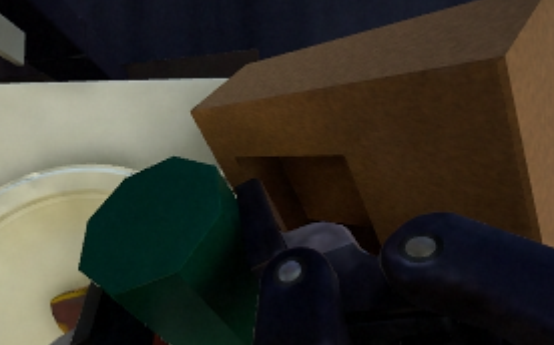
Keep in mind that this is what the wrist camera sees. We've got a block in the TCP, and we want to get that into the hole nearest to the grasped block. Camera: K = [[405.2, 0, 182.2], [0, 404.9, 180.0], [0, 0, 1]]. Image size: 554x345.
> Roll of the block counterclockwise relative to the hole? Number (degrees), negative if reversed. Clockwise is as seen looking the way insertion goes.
-11

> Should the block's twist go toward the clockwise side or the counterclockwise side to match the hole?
counterclockwise

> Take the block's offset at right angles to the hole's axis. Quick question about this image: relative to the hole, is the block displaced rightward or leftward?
It's displaced leftward.

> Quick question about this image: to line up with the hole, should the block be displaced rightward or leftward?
It should be displaced rightward.

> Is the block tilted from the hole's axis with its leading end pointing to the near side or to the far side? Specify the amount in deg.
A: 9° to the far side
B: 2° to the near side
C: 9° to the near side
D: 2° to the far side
C

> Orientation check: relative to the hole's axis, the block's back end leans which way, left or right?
Right

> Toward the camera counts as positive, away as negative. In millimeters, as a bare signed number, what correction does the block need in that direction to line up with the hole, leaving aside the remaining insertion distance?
-4.6
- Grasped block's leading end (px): [225, 208]
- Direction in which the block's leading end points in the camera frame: [0.60, -0.73, 0.33]
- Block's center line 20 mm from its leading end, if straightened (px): [178, 257]
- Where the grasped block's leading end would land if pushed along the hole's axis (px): [266, 165]
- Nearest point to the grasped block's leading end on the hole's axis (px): [271, 257]
